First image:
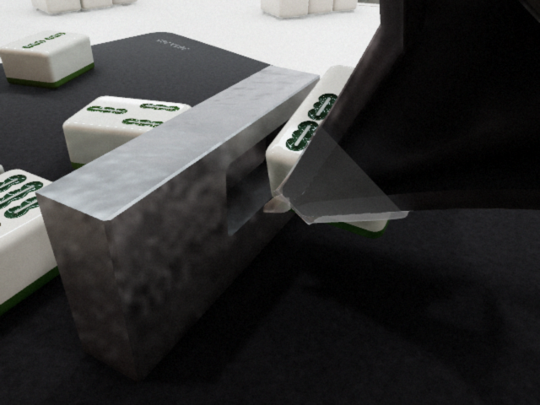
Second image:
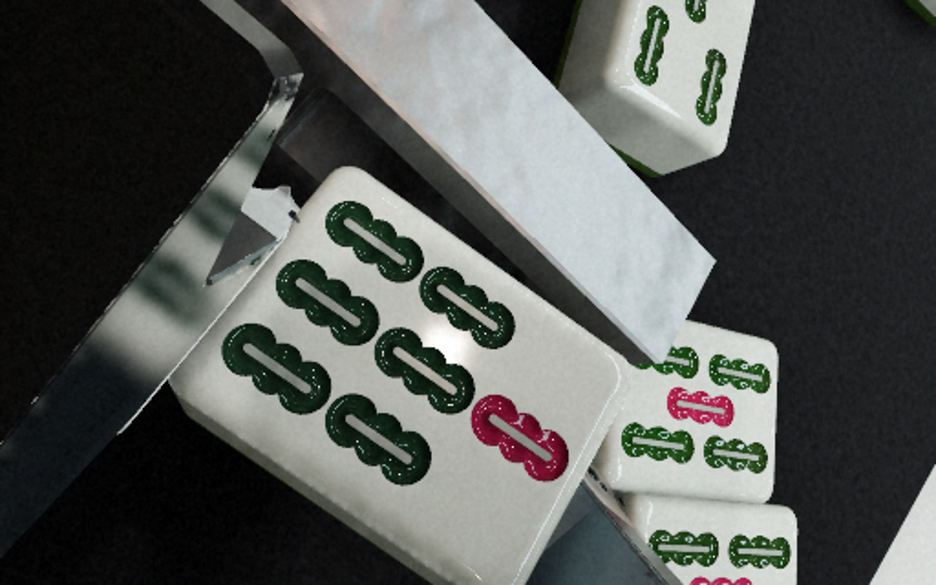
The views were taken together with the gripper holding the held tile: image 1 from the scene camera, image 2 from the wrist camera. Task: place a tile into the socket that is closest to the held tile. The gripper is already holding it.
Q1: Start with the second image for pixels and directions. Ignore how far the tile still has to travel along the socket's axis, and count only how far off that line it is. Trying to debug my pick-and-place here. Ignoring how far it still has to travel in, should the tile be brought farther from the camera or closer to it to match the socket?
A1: Farther
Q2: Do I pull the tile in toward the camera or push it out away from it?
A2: Push it out away from the camera, 7.4 mm.
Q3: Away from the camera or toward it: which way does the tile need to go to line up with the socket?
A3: away
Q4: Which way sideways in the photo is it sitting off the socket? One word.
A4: right
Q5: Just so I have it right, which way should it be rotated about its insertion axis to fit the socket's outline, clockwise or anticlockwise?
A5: Clockwise
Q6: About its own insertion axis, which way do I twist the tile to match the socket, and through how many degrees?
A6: Clockwise, through 16 degrees.
